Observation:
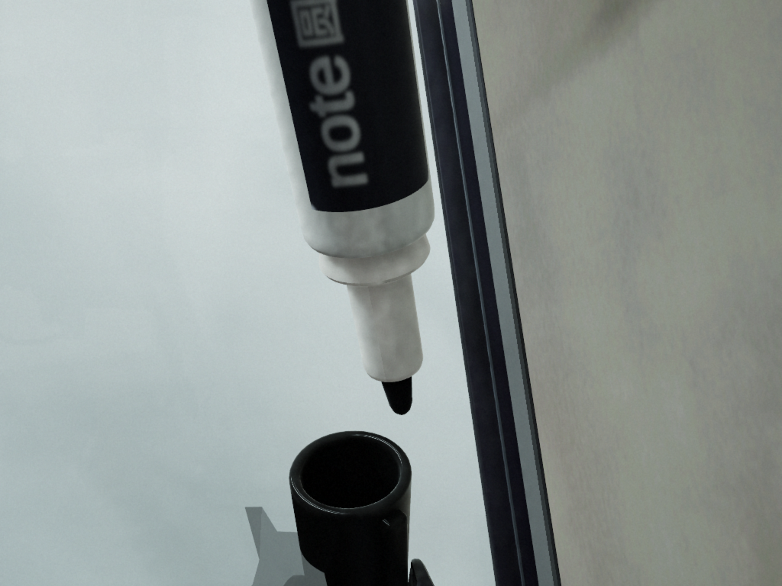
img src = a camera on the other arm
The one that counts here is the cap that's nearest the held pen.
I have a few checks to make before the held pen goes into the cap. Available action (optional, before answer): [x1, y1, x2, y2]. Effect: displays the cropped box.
[230, 200, 610, 580]
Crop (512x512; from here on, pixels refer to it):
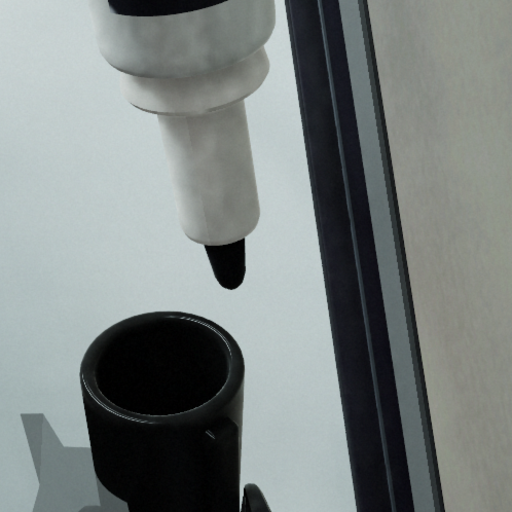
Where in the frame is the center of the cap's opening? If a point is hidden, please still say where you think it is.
(162, 363)
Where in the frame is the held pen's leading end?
(232, 286)
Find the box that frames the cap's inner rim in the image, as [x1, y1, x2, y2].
[94, 318, 229, 412]
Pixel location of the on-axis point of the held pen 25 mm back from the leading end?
(190, 52)
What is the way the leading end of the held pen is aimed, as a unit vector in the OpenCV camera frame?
[0.15, 0.85, 0.50]
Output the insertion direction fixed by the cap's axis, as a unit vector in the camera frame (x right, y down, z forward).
[0.01, 0.86, 0.52]
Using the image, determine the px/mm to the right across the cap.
11.6
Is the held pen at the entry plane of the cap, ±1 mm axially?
Yes
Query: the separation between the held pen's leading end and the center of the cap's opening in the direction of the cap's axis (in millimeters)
0.1 mm
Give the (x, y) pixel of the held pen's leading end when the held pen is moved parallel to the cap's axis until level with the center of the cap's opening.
(232, 287)
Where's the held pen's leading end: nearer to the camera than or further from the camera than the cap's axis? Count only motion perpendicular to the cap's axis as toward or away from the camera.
Further
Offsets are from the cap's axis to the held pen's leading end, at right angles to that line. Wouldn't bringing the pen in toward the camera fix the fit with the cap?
Yes
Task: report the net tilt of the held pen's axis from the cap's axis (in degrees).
8°
